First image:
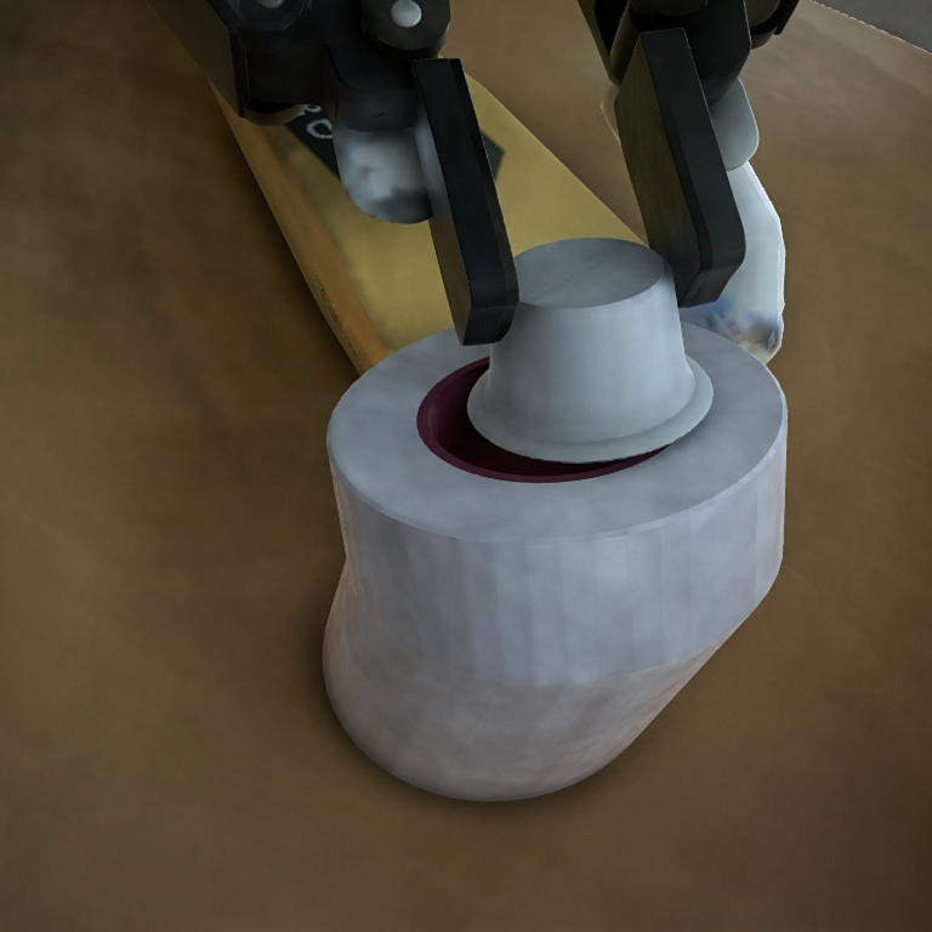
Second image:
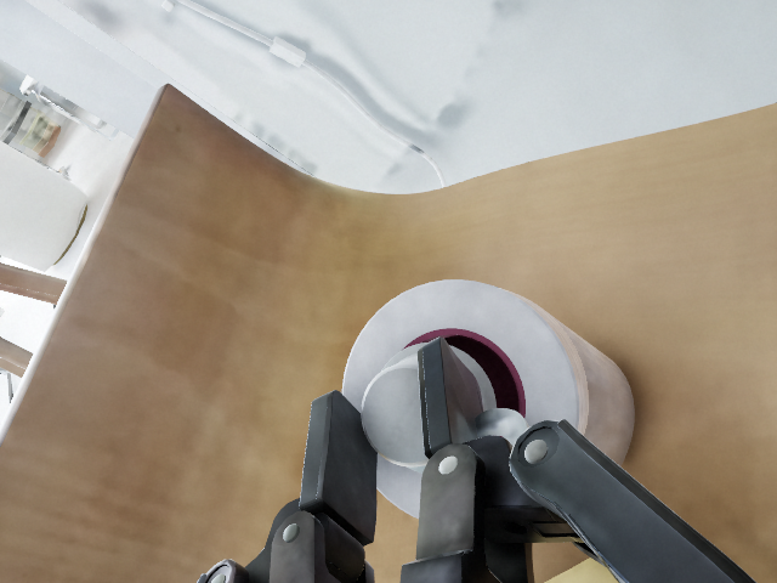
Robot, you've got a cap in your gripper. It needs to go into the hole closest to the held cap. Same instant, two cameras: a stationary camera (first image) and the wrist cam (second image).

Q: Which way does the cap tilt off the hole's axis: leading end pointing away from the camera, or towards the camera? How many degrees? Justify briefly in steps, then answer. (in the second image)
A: Leading end at [432, 407]
20 mm back along its center line: [409, 414]
If it were straight, that would be at [408, 414]
The difference has a component of 1.0 px towards the camera
At about 3.44 px/mm, that's 1.0 / 3.44 = 0.3 mm
Its back end leans asin(0.3 / 20) = 1° that way, so its leading end points away from the camera
Answer: 1° away
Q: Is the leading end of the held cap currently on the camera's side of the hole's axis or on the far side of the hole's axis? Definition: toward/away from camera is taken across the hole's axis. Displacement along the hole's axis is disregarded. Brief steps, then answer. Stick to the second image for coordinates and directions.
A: The second image: leading end at [432, 407], hole at [451, 402]
The first image: leading end at [589, 399], hole at [552, 407]
Let g be the gap along the axis, d the offset away from the second image's camera, and s the offset downward in the second image
s ≈ 0.0 mm
In the second image it looks 5.8 mm out along the axis: 0.31 g + 0.95 d = 5.8
In the first image it looks 1.0 mm out along the axis: 0.87 g + 0.05 d + 0.5 s = 1.0
Solving: g = 0.8 mm, d = 5.8 mm
Answer: far side
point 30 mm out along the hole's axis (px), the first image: [540, 232]
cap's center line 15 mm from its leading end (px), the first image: [583, 314]
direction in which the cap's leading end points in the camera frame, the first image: [0.11, 0.84, 0.53]
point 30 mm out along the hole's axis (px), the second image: [415, 412]
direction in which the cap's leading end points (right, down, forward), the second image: [0.38, 0.08, 0.92]
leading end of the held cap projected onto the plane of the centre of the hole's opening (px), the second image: [433, 407]
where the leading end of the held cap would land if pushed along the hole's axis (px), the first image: [589, 403]
